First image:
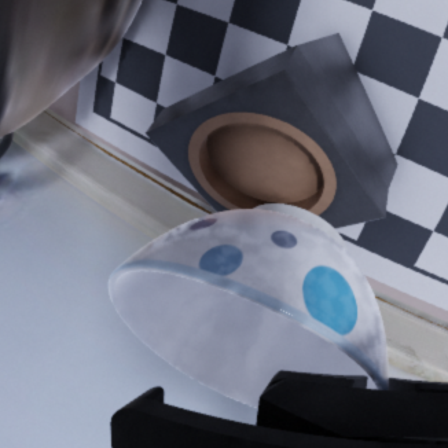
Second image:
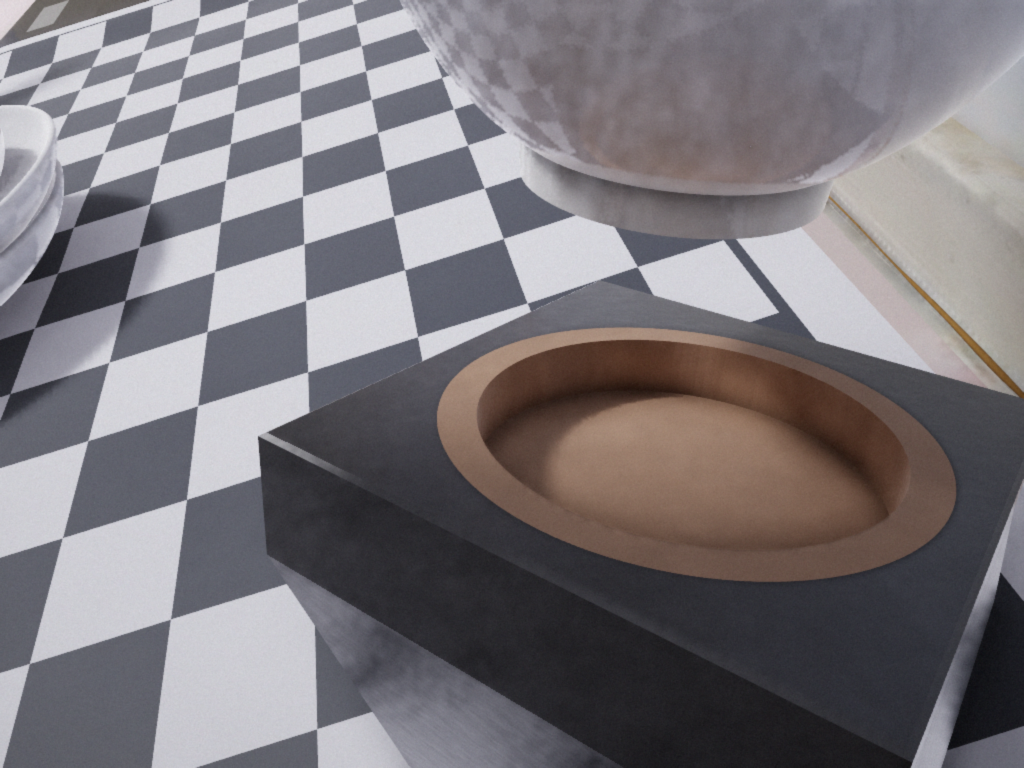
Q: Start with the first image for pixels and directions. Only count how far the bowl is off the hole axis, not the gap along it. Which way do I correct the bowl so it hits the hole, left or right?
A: left
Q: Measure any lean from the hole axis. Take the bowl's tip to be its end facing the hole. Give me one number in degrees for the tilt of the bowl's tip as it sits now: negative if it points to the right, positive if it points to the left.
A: -7°
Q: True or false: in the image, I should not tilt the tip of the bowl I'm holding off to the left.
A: False
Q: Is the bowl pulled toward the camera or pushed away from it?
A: pushed
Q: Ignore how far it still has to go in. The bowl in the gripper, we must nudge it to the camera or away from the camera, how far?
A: To the camera, 0.6 mm.
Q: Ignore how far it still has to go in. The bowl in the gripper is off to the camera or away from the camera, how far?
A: Away from the camera, 0.6 mm.
